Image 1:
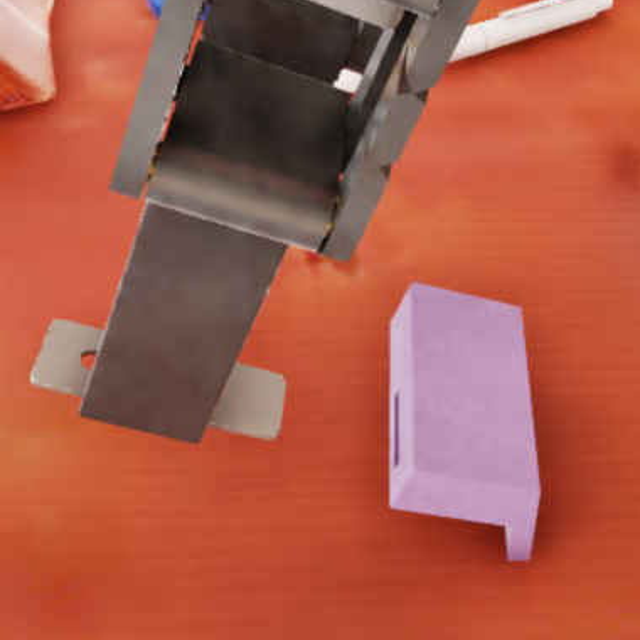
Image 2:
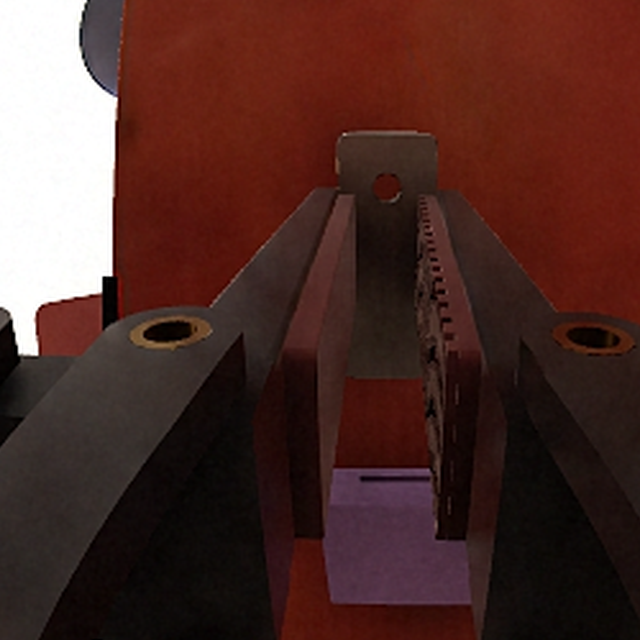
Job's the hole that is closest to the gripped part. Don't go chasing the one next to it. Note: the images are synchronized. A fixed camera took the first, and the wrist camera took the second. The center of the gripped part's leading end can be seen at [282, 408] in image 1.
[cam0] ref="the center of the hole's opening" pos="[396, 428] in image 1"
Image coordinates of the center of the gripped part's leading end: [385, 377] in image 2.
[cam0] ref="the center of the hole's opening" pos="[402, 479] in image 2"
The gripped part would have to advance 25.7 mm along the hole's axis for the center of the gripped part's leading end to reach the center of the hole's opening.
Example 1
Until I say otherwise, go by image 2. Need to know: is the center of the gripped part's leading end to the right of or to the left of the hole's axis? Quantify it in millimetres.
2 mm left
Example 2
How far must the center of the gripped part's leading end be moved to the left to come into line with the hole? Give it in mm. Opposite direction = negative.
-2
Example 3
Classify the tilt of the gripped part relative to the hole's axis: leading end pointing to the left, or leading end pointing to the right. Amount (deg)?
3 deg left
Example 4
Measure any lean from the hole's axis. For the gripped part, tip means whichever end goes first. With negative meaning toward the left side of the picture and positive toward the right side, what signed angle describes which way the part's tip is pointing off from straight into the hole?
-3°
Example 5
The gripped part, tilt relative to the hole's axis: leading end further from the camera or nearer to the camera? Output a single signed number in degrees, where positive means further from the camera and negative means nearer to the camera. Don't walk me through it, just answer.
1
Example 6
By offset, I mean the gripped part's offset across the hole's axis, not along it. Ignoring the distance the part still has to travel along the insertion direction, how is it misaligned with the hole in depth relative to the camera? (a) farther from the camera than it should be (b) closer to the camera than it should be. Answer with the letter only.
b
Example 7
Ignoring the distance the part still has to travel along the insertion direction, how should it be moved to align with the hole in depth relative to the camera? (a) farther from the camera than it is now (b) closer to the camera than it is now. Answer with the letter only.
a
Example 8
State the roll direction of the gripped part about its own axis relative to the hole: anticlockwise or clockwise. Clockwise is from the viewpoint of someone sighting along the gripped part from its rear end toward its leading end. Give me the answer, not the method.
anticlockwise
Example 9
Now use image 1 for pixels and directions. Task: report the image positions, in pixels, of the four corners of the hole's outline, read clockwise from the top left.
[398, 389], [398, 462], [394, 469], [394, 396]
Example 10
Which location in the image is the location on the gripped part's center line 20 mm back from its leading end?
[185, 384]
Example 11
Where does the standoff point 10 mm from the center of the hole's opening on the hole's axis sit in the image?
[352, 420]
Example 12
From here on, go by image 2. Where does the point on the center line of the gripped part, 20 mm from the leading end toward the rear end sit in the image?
[386, 281]
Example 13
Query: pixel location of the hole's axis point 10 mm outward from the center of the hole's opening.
[400, 439]
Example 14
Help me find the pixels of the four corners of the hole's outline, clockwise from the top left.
[359, 475], [447, 475], [446, 482], [358, 482]
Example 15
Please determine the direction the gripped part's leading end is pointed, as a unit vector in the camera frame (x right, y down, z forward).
[-0.01, 0.93, 0.37]
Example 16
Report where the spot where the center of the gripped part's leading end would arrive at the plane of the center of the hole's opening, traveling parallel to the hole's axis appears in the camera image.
[392, 485]
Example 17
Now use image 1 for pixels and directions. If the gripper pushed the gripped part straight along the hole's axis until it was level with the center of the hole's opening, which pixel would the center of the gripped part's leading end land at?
[400, 429]
